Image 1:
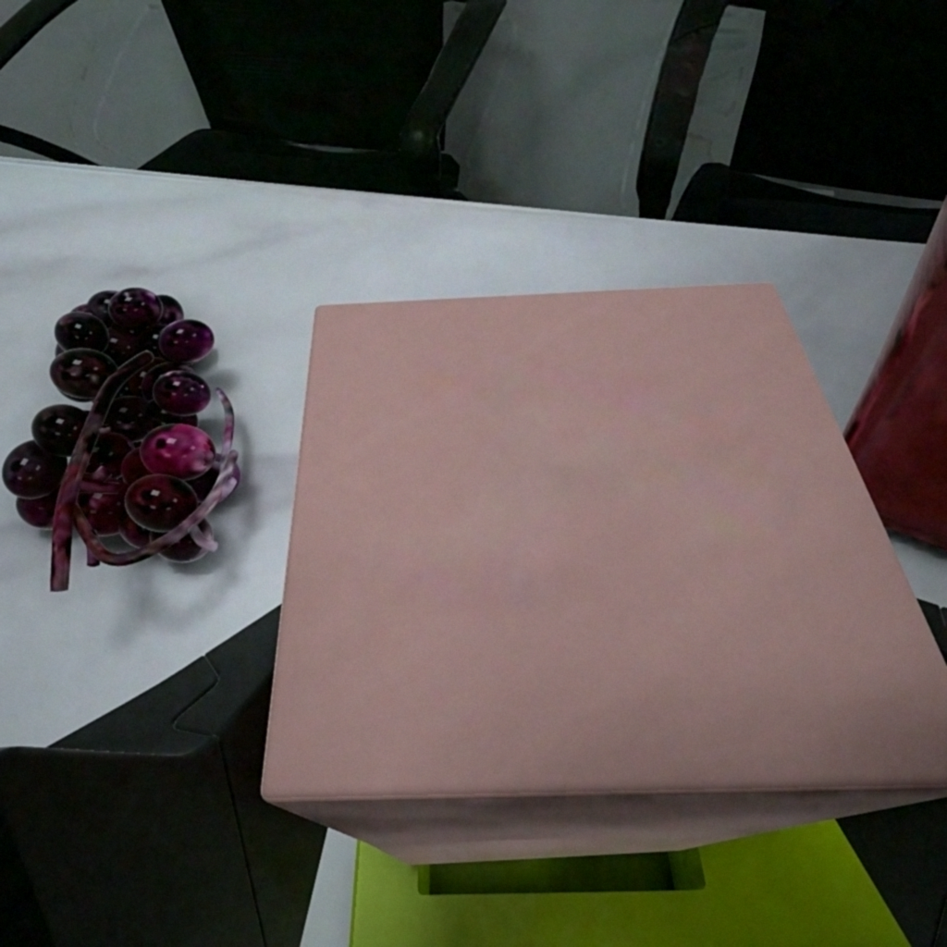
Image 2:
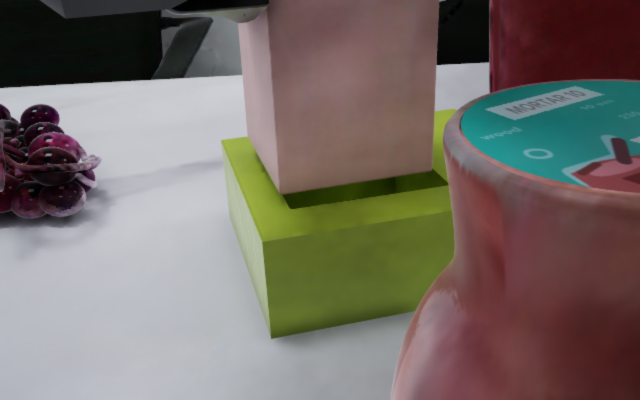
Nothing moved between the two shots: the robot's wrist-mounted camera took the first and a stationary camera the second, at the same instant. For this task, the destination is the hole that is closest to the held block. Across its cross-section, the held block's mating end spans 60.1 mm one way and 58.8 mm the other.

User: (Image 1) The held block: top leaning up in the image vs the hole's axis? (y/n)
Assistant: No
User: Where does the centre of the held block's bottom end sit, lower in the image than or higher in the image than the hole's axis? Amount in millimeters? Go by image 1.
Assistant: Higher, 5.0 mm
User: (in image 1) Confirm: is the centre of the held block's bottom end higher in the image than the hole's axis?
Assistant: Yes
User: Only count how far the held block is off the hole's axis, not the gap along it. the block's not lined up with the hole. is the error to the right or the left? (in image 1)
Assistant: to the left
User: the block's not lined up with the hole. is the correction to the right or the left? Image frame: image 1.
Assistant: to the right
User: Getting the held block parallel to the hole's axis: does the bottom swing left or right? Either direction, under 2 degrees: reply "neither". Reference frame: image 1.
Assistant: neither
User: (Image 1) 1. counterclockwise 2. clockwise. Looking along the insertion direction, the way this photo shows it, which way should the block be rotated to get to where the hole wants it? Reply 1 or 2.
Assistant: 2
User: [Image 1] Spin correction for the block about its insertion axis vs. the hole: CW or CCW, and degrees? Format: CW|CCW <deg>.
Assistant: CW 2
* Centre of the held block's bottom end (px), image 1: [529, 716]
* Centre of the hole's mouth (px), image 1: [547, 743]
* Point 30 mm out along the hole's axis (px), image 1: [556, 705]
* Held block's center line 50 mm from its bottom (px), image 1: [543, 648]
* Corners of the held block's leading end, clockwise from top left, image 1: [405, 607], [632, 594], [683, 850], [403, 867]
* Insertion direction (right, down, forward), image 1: [0.03, 0.60, 0.80]
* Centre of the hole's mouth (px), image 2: [348, 167]
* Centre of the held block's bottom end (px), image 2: [334, 153]
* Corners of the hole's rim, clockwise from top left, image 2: [259, 152], [395, 133], [450, 185], [289, 210]
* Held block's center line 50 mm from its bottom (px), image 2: [331, 30]
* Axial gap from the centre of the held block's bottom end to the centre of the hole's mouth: 4.9 mm
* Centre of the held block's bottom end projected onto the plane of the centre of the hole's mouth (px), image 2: [335, 164]
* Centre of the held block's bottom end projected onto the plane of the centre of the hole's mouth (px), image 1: [529, 722]
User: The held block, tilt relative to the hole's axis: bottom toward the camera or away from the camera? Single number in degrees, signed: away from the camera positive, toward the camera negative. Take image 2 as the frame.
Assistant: 3
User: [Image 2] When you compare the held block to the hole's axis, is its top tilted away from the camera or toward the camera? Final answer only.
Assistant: Toward
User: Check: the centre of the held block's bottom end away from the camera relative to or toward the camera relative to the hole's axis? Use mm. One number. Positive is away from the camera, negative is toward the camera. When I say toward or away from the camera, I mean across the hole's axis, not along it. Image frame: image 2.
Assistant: 3.8
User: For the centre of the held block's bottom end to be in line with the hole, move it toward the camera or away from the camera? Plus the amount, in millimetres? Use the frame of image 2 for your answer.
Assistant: Toward, 3.8 mm
